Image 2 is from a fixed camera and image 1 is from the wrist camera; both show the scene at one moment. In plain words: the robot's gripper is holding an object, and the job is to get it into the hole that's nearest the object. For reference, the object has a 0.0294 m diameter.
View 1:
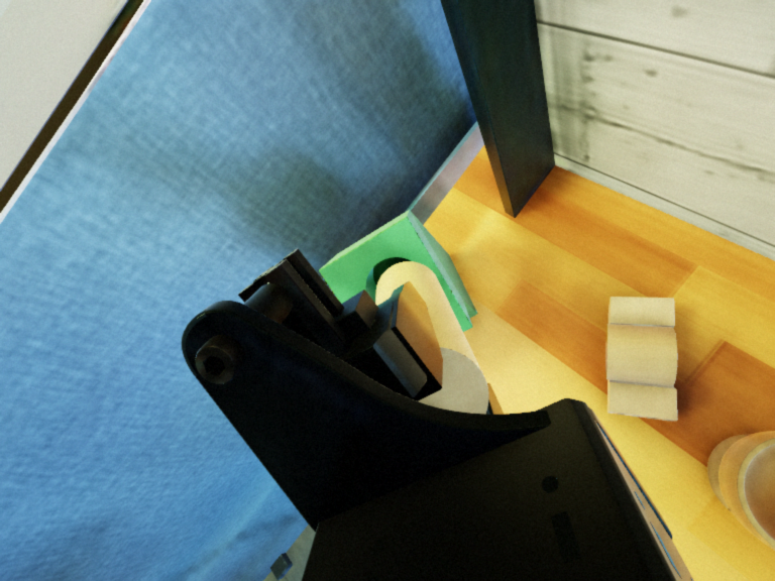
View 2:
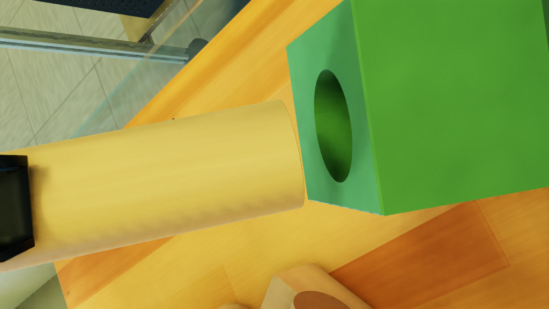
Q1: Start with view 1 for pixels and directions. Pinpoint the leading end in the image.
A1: (408, 292)
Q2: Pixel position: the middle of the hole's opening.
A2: (396, 287)
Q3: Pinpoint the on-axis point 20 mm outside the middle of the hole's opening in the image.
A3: (394, 299)
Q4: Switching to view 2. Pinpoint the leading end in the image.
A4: (289, 153)
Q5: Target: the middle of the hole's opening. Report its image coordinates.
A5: (331, 126)
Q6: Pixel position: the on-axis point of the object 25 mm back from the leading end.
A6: (196, 172)
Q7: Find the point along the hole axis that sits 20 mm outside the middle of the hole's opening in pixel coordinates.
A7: (258, 136)
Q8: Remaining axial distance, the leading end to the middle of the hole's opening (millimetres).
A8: 11.9 mm
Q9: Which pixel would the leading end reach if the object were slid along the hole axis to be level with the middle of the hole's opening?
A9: (332, 147)
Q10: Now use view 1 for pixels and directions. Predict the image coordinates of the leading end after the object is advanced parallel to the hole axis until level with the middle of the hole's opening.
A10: (408, 286)
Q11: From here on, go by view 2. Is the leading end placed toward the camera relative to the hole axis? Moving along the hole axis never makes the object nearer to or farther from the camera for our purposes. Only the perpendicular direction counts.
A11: No
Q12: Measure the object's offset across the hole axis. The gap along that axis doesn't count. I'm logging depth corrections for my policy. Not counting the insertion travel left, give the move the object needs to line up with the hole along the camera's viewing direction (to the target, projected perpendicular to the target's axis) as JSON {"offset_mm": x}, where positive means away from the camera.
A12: {"offset_mm": -2.3}
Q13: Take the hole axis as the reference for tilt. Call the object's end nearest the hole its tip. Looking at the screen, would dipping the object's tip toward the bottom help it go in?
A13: Yes
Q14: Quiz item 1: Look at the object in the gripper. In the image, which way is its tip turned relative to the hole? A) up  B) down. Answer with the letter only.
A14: A
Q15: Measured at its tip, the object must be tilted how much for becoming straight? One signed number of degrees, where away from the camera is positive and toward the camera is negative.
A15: +4°
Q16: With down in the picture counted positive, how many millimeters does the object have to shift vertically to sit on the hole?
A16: -5.5 mm
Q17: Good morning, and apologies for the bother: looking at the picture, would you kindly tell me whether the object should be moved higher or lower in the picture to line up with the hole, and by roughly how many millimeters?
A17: Higher, by 5.5 mm
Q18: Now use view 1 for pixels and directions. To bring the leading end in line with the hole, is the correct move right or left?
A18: Left
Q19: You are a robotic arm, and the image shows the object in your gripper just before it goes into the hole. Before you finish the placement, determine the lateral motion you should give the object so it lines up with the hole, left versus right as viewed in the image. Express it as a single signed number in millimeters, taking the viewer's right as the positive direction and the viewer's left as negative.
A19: -5.9 mm
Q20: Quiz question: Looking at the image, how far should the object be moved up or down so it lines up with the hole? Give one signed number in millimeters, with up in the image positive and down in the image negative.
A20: -0.9 mm
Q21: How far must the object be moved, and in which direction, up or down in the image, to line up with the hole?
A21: 0.9 mm down
